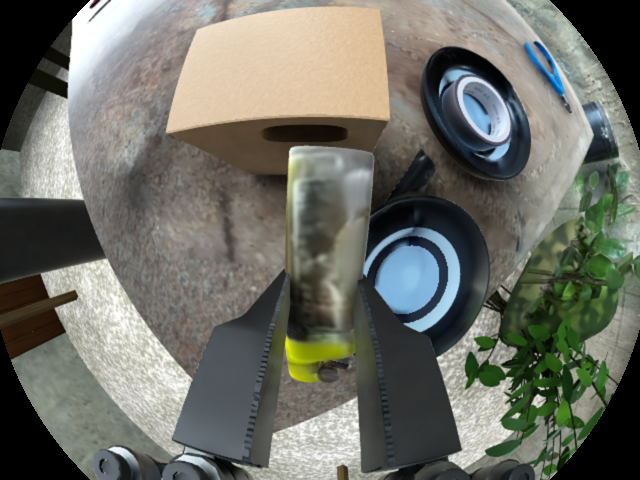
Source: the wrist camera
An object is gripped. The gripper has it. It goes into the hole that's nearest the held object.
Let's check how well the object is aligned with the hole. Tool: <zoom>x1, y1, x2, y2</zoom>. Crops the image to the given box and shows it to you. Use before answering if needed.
<zoom>190, 80, 560, 450</zoom>
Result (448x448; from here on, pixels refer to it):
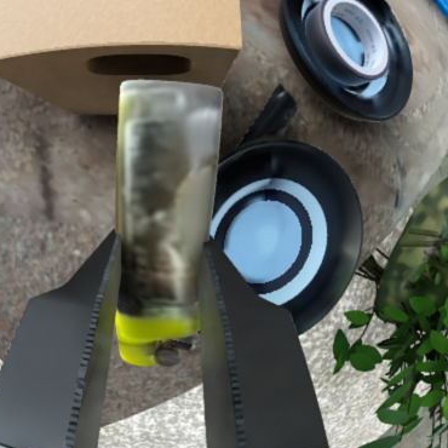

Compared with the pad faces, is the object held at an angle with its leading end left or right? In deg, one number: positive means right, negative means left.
-0.4

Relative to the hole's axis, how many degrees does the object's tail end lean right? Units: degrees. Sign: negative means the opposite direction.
0.3

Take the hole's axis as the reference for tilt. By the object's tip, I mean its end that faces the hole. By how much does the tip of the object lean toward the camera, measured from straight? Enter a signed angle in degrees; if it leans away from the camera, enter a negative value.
8.5°

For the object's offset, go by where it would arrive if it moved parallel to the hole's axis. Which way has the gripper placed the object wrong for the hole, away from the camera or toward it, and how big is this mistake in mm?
Toward the camera, 2.6 mm.

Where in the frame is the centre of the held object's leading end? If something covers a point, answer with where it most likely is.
[170, 83]

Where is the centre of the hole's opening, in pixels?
[137, 65]

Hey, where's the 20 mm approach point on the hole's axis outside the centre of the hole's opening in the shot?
[133, 143]

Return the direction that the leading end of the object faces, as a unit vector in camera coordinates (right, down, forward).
[0.05, -0.97, -0.23]

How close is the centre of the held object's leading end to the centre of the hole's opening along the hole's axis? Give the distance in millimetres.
5.2 mm

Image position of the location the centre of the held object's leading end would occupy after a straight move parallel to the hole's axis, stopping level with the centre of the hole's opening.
[171, 63]

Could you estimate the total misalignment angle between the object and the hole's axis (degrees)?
8.5°
